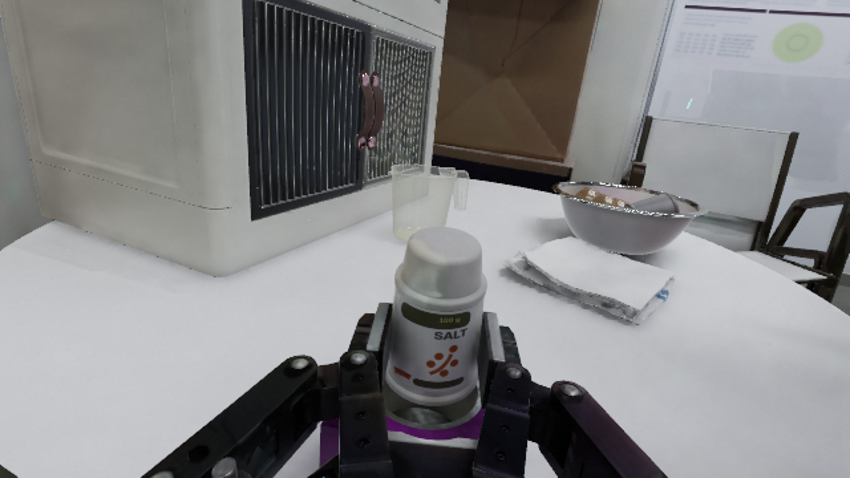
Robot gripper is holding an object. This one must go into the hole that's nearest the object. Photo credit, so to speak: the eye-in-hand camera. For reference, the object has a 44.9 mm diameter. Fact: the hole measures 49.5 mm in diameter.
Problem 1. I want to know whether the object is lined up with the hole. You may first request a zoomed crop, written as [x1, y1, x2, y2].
[290, 140, 600, 450]
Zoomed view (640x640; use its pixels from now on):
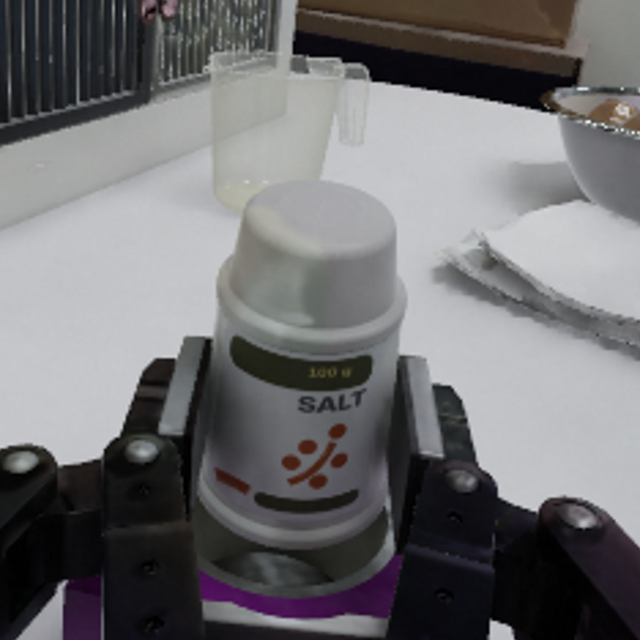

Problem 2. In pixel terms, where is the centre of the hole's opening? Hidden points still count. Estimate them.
(280, 506)

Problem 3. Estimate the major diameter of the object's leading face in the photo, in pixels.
198 px

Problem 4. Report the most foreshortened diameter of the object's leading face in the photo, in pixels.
143 px

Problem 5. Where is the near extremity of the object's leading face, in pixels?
(280, 551)

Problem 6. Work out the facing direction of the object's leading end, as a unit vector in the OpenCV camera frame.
[-0.08, 0.89, 0.45]

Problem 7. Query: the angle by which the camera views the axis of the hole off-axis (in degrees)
51.7°

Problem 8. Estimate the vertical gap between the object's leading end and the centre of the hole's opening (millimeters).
9.3 mm

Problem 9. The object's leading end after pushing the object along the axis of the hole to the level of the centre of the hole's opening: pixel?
(285, 506)

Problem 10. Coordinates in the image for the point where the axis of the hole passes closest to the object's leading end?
(285, 472)

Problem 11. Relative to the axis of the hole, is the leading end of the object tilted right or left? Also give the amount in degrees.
Right, 0.5°

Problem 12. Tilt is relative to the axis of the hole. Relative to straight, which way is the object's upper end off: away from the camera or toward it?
Its upper end is off toward the camera.

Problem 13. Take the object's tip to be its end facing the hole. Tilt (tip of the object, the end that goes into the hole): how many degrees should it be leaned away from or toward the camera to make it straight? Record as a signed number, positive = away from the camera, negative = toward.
-7.6°

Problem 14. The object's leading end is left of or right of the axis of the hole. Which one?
Right

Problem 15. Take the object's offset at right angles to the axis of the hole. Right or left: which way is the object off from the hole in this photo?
It's off to the right.
